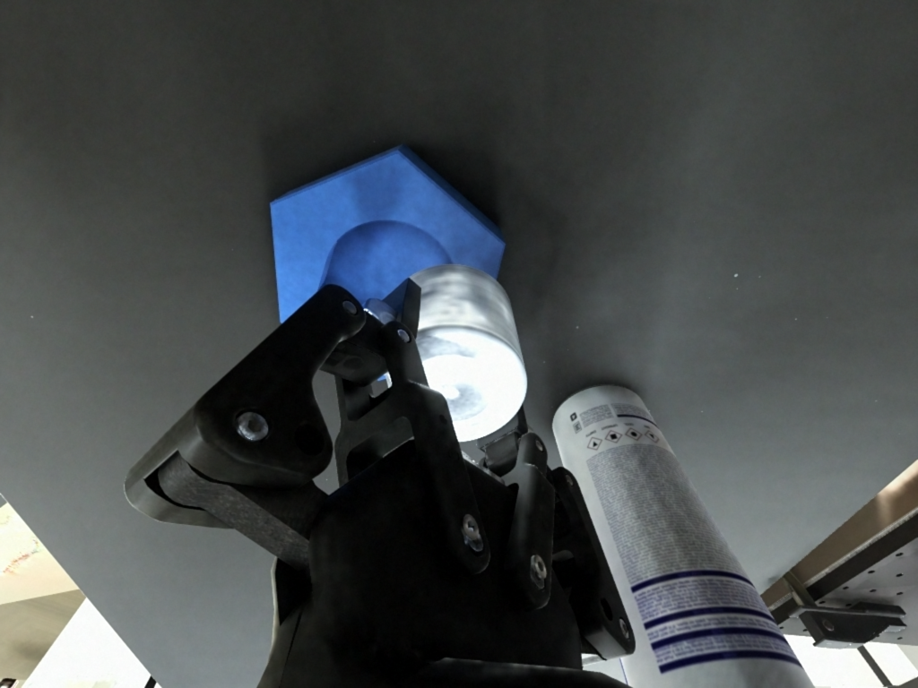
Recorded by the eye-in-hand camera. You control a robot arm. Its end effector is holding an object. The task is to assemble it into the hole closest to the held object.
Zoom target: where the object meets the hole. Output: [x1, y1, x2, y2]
[200, 130, 570, 500]
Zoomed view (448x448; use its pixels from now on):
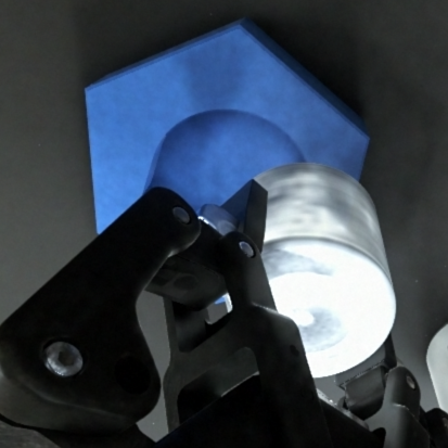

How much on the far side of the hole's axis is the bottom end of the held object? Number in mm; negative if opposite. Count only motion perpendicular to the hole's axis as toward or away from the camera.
9.9

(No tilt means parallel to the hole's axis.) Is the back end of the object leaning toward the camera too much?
No

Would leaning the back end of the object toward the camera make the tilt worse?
No
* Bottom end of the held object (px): (297, 231)
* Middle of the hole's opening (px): (225, 188)
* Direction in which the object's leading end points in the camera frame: [-0.01, -0.59, 0.80]
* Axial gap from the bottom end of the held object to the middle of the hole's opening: 4.9 mm
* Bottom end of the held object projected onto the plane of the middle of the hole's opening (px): (297, 225)
